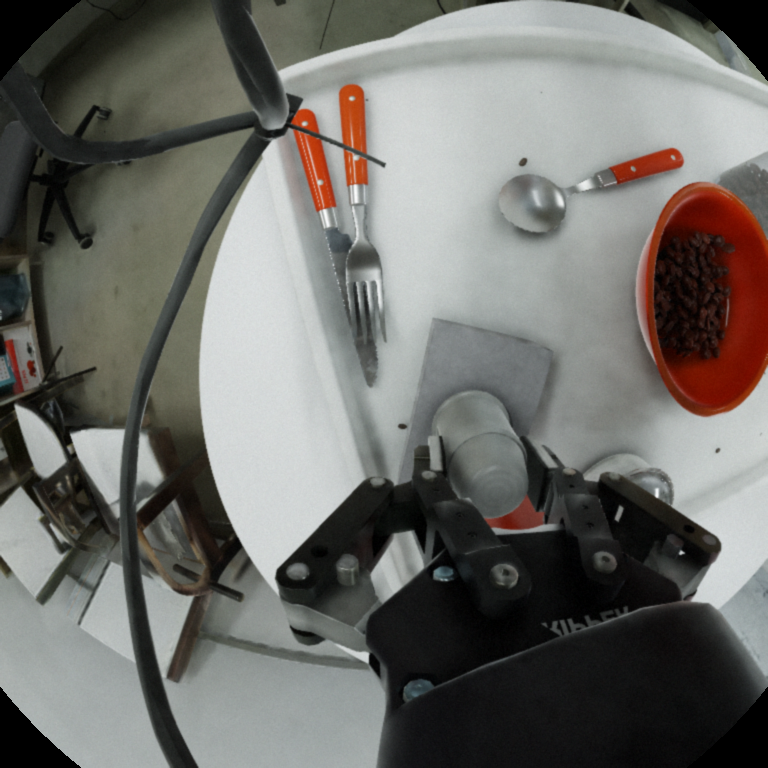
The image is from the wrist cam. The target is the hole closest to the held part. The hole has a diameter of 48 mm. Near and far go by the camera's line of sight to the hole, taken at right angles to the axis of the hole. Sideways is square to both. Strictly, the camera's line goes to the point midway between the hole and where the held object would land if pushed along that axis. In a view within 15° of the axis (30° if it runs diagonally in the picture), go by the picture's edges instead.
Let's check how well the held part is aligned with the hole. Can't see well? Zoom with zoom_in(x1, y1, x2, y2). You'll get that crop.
zoom_in(350, 320, 540, 510)
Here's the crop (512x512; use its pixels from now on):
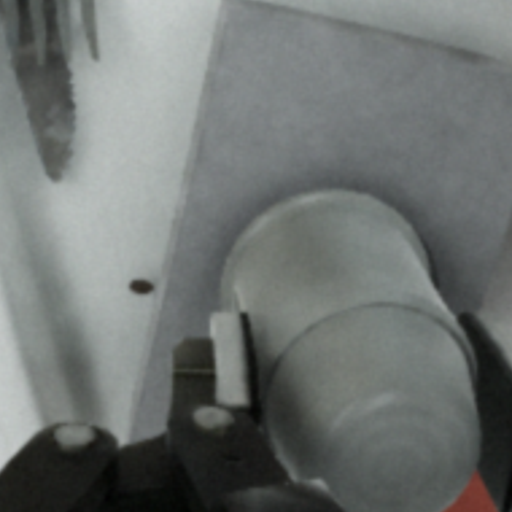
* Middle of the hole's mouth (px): (334, 299)
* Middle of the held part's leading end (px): (325, 290)
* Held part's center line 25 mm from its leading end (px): (344, 338)
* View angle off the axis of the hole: 25°
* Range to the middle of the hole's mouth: 20.5 cm
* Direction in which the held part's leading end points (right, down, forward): [0.09, -0.25, 0.96]
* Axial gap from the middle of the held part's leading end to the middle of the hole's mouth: 3.2 mm
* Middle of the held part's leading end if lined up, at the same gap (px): (336, 305)
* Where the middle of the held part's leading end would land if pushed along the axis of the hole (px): (323, 284)
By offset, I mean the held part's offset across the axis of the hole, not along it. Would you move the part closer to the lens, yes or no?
No
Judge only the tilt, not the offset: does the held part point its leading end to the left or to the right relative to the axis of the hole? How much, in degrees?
Left, 2°
